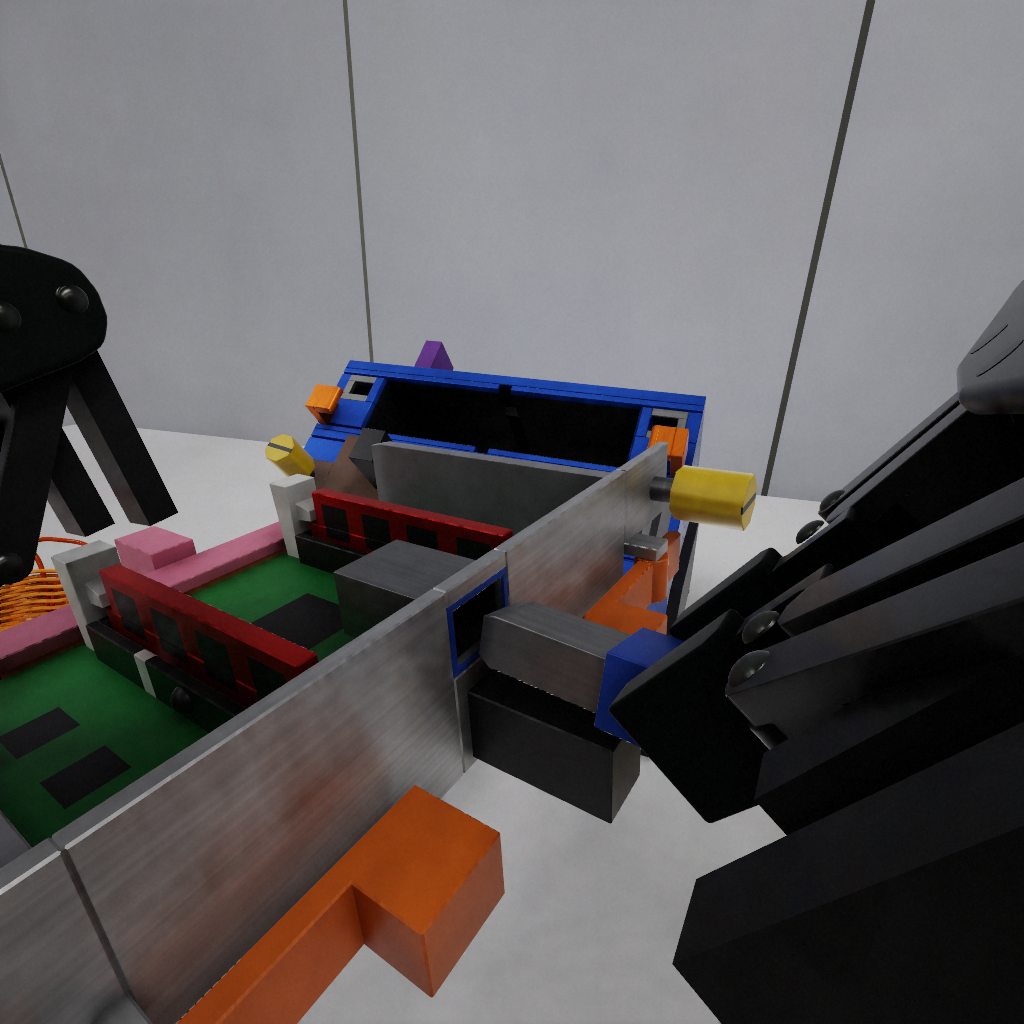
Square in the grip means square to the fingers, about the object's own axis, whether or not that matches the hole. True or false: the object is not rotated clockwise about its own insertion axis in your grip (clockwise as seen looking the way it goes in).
False
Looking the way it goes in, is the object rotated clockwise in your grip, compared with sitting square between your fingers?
Yes
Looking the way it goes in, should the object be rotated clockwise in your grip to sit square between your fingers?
No
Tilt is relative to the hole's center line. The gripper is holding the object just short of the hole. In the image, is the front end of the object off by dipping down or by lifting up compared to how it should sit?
up
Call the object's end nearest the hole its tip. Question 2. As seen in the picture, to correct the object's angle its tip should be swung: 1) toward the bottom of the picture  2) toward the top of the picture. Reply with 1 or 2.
1
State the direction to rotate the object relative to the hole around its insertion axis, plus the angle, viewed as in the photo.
counterclockwise, 14°
